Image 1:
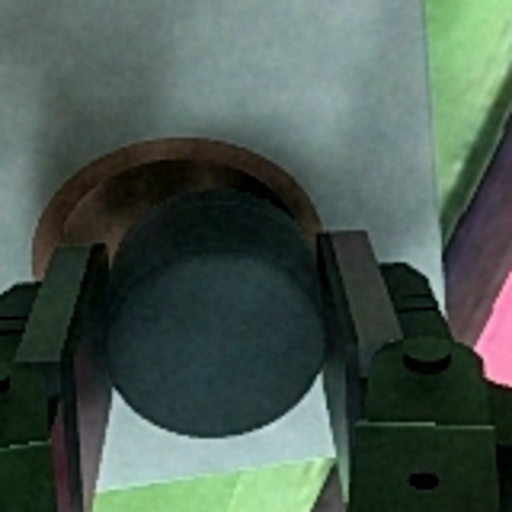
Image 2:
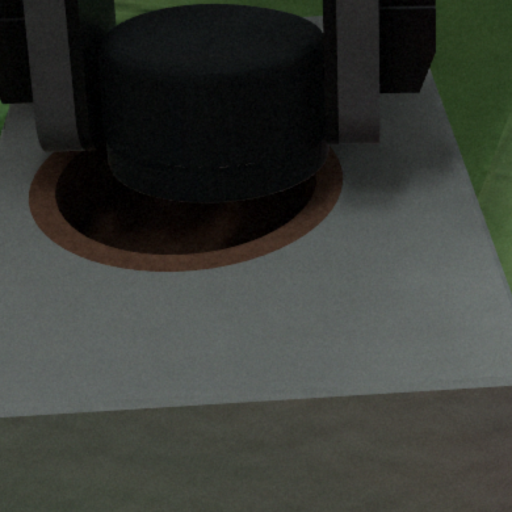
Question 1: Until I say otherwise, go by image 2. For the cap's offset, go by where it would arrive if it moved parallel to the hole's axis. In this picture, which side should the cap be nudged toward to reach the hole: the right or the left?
It should be nudged toward the left.
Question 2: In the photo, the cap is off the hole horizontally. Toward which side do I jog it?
The left side
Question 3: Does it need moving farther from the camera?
Yes.
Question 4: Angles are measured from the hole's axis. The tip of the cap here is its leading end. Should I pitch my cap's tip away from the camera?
Yes.
